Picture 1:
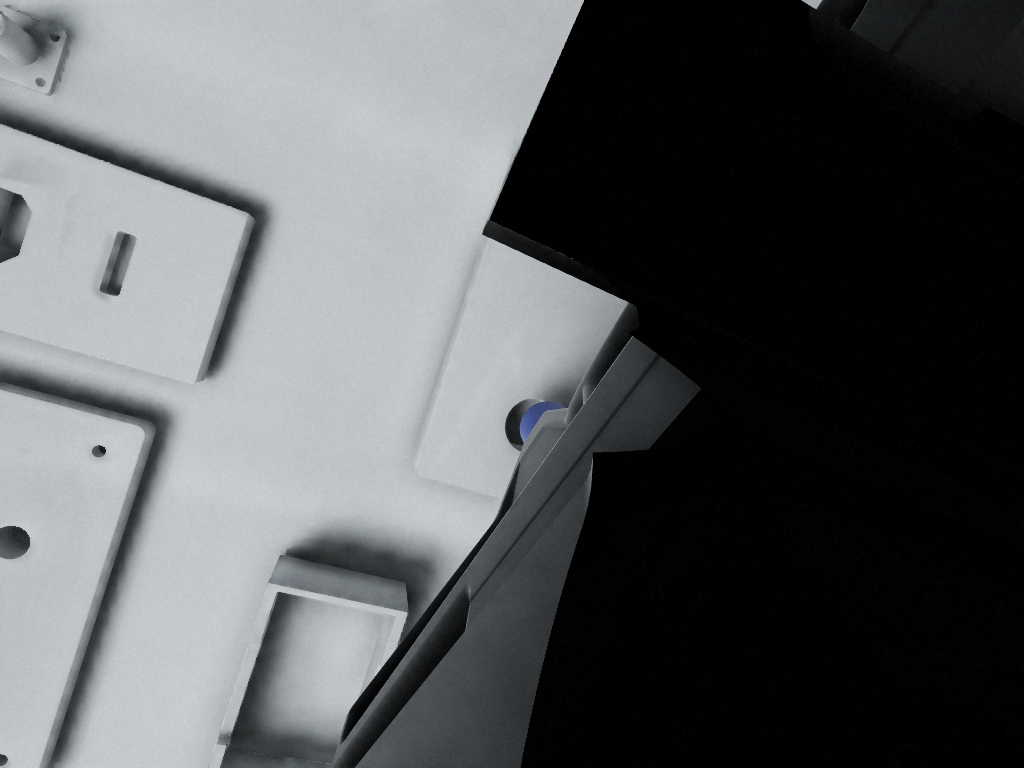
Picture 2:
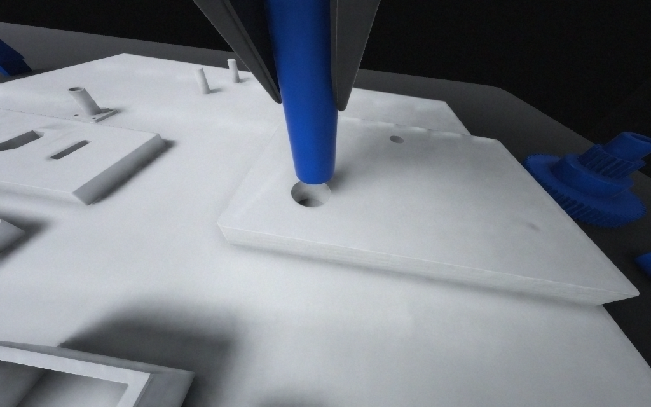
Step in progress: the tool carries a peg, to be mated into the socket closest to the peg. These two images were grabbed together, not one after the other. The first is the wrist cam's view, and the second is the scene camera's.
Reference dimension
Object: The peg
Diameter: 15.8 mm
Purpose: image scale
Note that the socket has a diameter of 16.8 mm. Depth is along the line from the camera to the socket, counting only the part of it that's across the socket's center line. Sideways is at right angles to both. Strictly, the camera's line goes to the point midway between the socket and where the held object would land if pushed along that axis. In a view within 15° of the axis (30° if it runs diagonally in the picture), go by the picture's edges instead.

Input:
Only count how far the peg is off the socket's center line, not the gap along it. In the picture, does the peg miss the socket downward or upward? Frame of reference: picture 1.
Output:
It misses upward in the picture.
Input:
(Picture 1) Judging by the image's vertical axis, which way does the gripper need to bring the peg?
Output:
Down
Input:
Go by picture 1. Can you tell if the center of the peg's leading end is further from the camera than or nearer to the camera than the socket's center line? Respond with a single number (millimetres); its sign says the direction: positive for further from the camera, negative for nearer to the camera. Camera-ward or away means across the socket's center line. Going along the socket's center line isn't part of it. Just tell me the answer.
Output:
0
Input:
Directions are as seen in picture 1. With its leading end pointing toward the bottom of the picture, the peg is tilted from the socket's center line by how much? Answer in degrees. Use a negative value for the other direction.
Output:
-7.6
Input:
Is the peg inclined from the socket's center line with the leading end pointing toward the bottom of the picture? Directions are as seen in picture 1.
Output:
No
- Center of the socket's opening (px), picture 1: x=532, y=426
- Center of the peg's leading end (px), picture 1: x=546, y=427
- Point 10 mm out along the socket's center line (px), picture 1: x=541, y=431
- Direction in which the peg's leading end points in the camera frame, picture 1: [-0.11, -0.18, 0.98]
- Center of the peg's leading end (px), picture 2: x=315, y=170
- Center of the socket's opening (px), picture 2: x=311, y=191
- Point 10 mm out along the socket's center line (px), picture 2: x=312, y=174
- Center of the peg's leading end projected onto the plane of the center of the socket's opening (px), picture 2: x=313, y=189
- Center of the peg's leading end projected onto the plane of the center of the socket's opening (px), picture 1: x=536, y=421
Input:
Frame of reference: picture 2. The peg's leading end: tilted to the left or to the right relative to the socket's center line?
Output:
Right
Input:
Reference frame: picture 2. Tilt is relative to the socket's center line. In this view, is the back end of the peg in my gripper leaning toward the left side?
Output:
Yes
